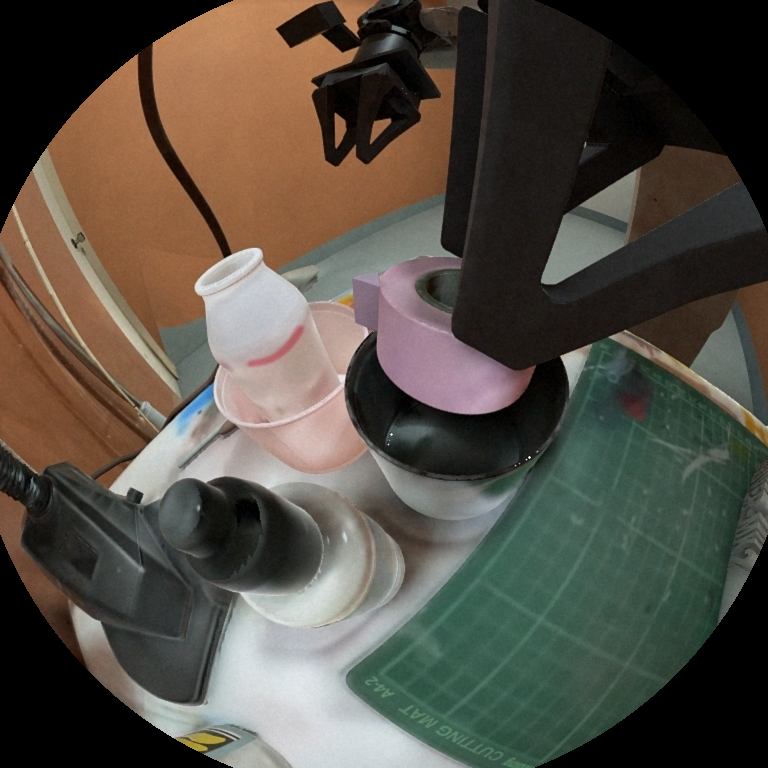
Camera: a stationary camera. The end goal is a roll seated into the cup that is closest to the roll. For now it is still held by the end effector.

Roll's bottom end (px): (456, 352)
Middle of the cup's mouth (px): (457, 367)
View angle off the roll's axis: 54°
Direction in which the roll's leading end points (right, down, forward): [-0.01, 0.71, 0.70]
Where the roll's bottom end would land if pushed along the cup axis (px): (456, 368)

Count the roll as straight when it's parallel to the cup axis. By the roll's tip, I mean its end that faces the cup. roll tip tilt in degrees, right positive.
-10

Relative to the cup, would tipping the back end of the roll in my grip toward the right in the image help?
No

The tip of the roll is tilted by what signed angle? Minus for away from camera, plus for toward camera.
+8°

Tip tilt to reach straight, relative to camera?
8° away from the camera.

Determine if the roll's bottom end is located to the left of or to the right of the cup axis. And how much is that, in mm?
0.2 mm left
